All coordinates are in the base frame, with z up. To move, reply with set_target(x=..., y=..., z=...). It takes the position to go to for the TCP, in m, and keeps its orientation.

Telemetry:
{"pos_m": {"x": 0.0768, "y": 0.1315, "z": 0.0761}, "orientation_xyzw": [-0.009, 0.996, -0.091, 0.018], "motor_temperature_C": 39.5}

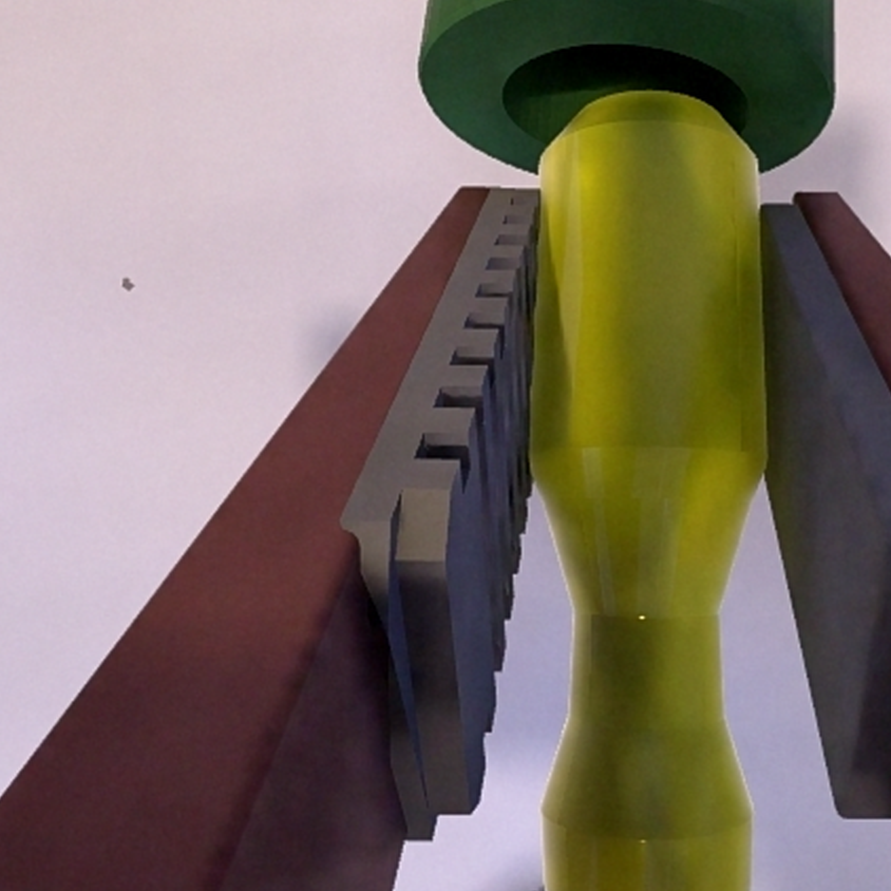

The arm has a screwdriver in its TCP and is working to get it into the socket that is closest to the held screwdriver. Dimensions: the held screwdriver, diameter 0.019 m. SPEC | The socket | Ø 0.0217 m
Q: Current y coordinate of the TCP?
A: 0.1315 m

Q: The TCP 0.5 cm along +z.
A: set_target(x=0.0768, y=0.1315, z=0.0811)
